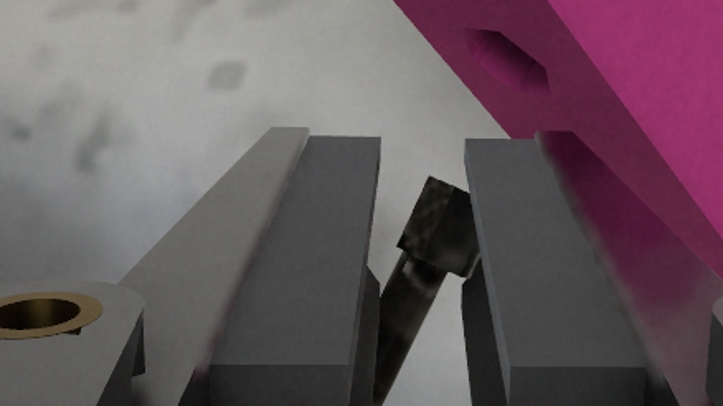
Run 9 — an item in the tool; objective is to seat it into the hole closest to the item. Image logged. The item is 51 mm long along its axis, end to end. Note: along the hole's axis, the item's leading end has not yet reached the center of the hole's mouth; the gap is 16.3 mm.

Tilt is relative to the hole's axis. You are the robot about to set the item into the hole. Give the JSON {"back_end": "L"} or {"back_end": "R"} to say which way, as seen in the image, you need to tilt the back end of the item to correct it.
{"back_end": "L"}
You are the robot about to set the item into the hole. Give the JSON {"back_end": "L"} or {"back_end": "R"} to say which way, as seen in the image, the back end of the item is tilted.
{"back_end": "R"}
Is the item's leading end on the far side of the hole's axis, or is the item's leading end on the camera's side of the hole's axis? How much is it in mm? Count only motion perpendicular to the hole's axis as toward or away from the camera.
3.1 mm to the camera's side
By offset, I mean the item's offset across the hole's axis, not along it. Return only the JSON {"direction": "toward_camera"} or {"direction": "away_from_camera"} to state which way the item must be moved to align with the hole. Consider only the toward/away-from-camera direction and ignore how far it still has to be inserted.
{"direction": "away_from_camera"}
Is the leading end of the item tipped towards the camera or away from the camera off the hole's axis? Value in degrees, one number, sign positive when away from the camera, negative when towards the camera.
-14.0
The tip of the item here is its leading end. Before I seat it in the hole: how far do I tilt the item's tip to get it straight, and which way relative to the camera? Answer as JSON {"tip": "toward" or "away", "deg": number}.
{"tip": "away", "deg": 14.0}
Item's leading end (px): (466, 191)
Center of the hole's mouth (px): (507, 62)
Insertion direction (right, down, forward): [0.54, -0.80, 0.26]
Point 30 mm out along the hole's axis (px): (358, 275)
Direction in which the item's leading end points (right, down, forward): [0.43, -0.90, 0.01]
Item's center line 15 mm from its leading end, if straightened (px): (389, 305)
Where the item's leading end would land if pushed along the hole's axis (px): (545, 76)
